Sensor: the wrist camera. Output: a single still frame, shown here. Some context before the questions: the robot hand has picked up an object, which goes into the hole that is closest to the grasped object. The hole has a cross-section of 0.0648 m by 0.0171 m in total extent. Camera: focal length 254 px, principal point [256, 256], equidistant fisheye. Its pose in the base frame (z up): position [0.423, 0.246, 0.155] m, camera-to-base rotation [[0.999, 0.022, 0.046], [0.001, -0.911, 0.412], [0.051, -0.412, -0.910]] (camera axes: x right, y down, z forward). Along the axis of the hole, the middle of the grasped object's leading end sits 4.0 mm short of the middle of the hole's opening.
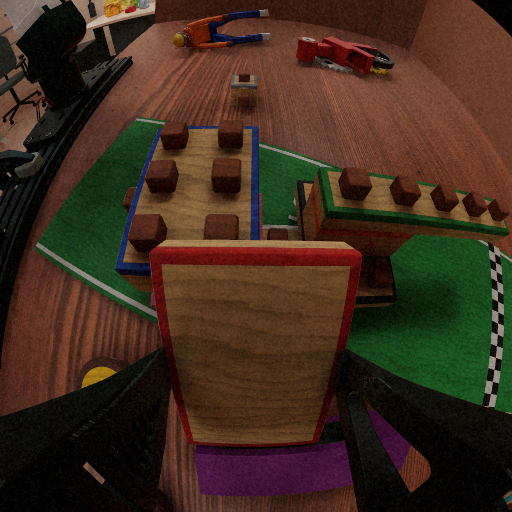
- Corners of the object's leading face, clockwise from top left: [191, 420], [312, 420], [318, 443], [186, 444]
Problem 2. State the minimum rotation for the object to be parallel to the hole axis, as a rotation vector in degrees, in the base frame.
[-16, 0, -1]
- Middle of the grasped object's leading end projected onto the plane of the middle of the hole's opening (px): [252, 440]
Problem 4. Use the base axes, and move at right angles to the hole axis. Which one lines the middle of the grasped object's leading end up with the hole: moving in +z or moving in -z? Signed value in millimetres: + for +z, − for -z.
-2
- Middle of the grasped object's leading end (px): [252, 435]
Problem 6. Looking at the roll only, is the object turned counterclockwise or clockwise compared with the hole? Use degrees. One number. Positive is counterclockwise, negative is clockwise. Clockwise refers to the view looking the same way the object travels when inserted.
-1
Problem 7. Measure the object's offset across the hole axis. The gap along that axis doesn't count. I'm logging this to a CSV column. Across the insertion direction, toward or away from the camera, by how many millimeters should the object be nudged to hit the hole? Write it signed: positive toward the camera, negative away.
-5
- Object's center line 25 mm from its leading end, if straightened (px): [253, 395]
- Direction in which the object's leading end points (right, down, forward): [-0.02, 0.96, 0.28]
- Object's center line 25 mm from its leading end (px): [253, 404]
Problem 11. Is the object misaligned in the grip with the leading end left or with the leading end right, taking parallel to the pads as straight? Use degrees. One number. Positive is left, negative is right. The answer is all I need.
0
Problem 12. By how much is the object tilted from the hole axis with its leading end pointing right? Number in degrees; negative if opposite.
-1
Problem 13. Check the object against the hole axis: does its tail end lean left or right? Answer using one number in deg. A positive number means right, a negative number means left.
1
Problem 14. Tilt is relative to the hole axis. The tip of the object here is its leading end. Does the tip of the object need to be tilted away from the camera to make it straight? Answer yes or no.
no
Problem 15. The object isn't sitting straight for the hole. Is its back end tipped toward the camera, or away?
Toward
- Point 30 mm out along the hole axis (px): [292, 390]
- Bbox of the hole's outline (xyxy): [223, 421, 352, 448]
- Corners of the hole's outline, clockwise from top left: [225, 427], [341, 421], [352, 438], [223, 448]
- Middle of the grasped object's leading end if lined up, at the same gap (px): [288, 431]
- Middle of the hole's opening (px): [288, 436]
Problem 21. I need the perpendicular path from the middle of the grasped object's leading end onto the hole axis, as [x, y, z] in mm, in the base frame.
[18.4, 1.0, -2.1]
